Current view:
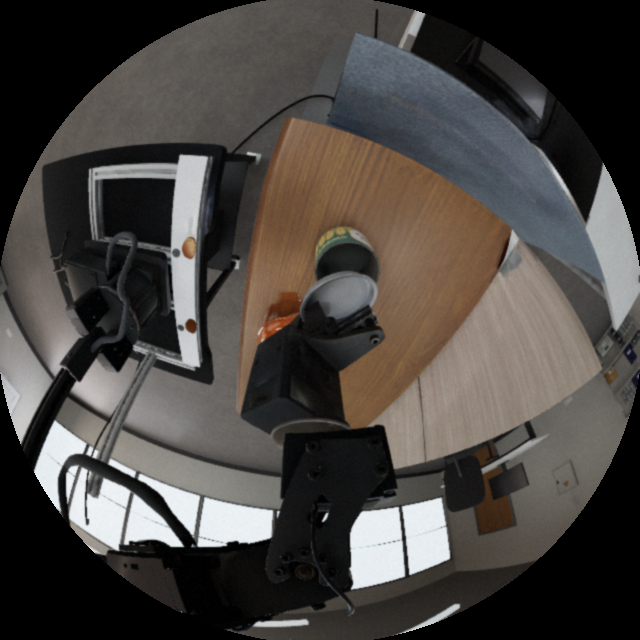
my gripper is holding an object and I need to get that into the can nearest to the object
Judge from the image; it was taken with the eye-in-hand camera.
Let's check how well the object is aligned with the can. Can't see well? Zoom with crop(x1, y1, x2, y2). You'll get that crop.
crop(280, 200, 430, 350)
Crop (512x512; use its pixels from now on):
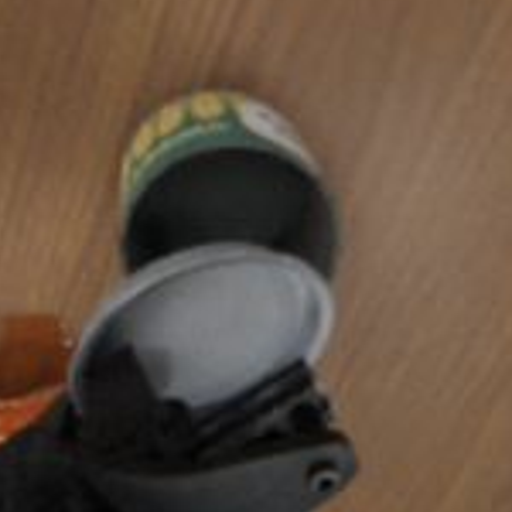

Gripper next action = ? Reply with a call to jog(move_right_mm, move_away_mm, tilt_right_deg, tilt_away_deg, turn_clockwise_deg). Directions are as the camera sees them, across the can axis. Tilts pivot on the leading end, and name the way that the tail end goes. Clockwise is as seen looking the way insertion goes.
jog(13.6, -0.7, -13, -19, 0)
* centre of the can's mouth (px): (231, 246)
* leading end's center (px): (195, 333)
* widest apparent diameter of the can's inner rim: 214 px
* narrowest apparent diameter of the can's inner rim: 189 px
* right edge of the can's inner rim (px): (337, 229)
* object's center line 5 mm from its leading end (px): (202, 348)
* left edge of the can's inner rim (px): (125, 266)
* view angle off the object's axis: 53°
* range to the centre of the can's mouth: 22.1 cm
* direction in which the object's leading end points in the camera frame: [-0.28, -0.78, 0.55]
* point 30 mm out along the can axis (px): (244, 299)
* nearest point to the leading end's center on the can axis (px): (249, 321)
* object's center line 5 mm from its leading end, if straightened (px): (196, 345)
